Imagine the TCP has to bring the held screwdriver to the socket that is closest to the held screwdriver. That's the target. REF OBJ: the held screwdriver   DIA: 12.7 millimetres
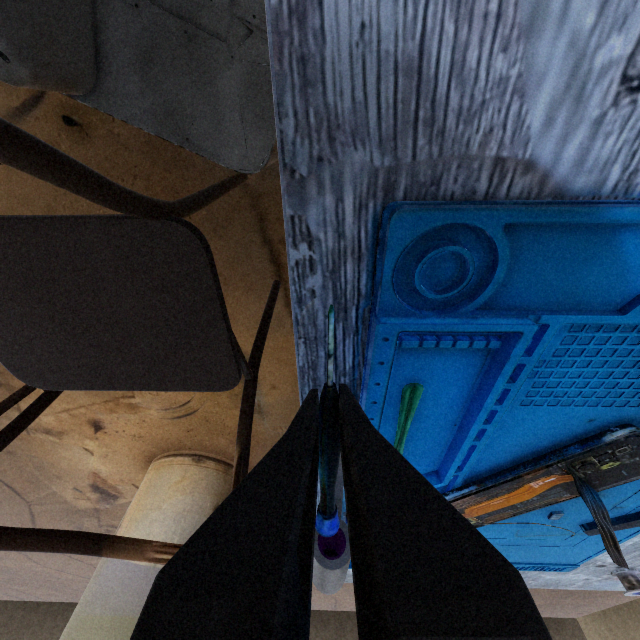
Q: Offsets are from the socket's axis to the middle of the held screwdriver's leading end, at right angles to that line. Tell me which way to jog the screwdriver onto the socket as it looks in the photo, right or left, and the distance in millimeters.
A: Right, 3.4 millimeters
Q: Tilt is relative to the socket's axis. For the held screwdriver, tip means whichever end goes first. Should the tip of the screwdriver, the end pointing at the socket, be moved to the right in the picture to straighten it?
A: No
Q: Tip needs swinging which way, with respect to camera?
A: Away from the camera.
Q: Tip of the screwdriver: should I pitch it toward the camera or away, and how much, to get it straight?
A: Away, 14°
